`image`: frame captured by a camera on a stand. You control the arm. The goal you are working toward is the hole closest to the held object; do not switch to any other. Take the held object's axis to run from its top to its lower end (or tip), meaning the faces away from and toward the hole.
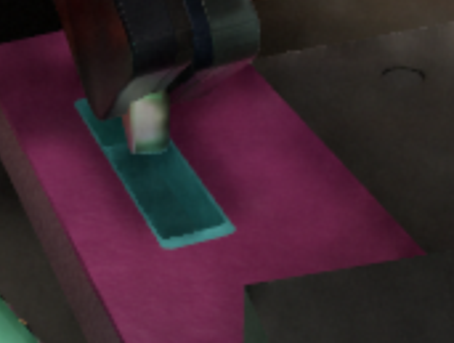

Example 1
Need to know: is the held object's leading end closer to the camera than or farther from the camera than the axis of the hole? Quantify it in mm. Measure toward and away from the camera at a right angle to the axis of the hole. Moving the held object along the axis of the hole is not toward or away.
6.6 mm farther
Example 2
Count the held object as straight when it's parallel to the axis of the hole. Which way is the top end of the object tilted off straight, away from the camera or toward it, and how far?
Toward the camera, 3 degrees
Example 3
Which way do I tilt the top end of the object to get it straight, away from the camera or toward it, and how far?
Away from the camera, 3 degrees
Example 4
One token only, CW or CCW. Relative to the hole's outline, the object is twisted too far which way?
CW
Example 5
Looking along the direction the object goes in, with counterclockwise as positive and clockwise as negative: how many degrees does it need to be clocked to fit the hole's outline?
12°
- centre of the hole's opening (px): x=147, y=160
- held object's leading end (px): x=135, y=101
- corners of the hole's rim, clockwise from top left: x=79, y=107, x=134, y=94, x=227, y=224, x=162, y=240
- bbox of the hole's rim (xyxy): [79, 94, 227, 240]
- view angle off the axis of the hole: 57°
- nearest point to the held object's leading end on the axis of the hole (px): x=145, y=129
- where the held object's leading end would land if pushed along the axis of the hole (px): x=137, y=131
